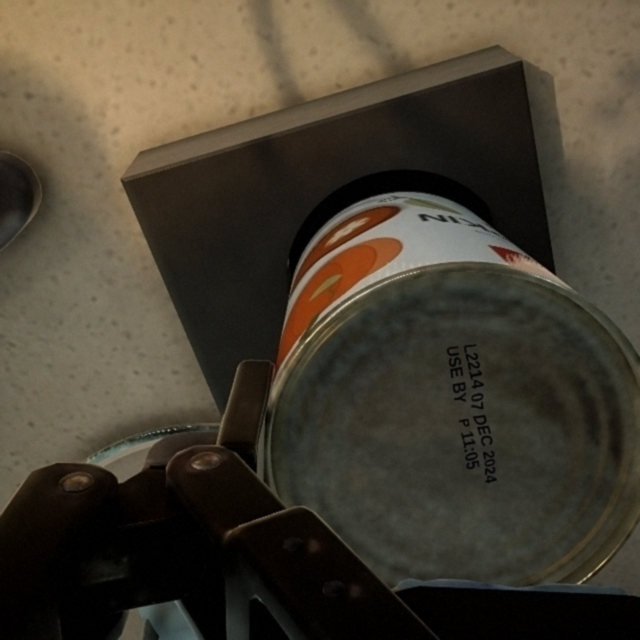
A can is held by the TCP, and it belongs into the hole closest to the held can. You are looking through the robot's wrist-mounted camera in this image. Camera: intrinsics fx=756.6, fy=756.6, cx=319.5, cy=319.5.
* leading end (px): (402, 304)
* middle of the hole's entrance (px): (398, 278)
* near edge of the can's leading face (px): (373, 195)
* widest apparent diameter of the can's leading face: 227 px
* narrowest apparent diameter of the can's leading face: 216 px
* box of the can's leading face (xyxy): [290, 191, 515, 408]
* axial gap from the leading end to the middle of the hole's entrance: 8 mm
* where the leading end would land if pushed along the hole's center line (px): (399, 294)
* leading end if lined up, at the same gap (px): (400, 288)

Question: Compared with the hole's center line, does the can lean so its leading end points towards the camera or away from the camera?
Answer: away

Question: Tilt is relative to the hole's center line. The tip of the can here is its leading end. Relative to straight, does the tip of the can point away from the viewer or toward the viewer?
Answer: away

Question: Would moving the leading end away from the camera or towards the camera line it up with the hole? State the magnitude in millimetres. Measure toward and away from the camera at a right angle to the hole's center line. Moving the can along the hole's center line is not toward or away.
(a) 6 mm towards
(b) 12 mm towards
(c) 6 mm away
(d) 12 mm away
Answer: a
